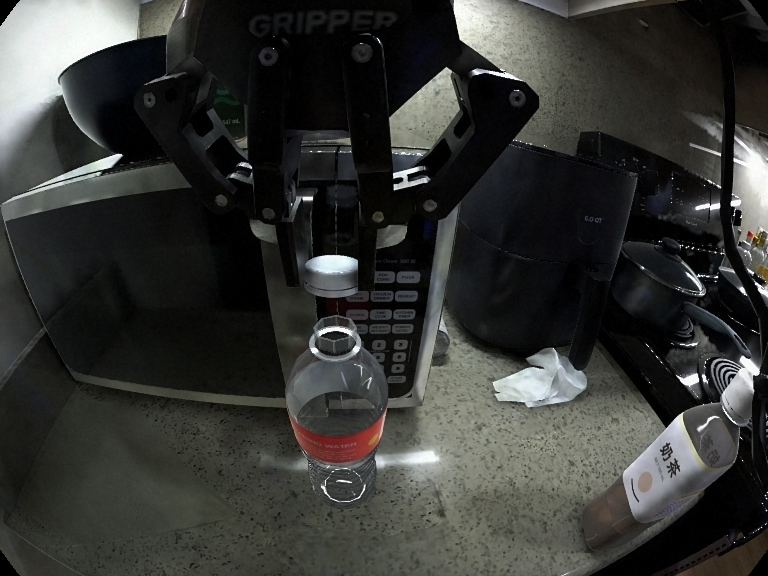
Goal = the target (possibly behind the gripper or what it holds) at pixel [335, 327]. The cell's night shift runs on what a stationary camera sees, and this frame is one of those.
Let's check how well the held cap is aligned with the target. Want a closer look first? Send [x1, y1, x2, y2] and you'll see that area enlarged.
[260, 250, 390, 380]
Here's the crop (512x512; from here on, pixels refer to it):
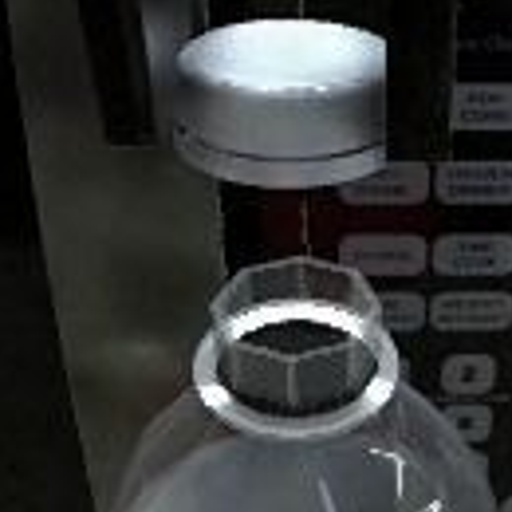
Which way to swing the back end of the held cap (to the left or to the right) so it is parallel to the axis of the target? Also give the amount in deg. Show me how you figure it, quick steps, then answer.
Bottom at (288, 141)
10 mm back along its center line: (287, 64)
If it were straight, that would be at (286, 69)
The difference has a component of 1.1 px to the right
At about 8.38 px/mm, that's 1.1 / 8.38 = 0.1 mm
Its back end leans asin(0.1 / 10) = 1° that way, so its bottom points to the left
Answer: left, 1°
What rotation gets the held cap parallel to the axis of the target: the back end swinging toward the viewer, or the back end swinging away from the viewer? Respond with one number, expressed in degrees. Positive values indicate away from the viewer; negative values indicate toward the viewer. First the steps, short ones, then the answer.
If it were straight, the held cap would be seen about 59° from end-on
It's seen about 67° from end-on
Its back end leans 67 - 59 = 8° away from the viewer, so its bottom points toward the viewer
Answer: -8
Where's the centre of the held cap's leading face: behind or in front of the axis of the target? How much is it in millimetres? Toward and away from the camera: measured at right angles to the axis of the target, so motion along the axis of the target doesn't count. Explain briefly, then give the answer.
Bottom at (288, 141), target at (295, 305)
Gap along the axis ≈ 25.7 mm
Pushed straight on, it lands at (294, 306)
Its miss has a component of 0.9 px toward the viewer
Scale that way ≈ 4.63 px/mm
Offset = 0.9 / 4.63 = 0.2 mm
Answer: in front, 0.2 mm
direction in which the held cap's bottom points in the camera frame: [-0.05, 0.92, 0.40]
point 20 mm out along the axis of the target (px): (291, 179)
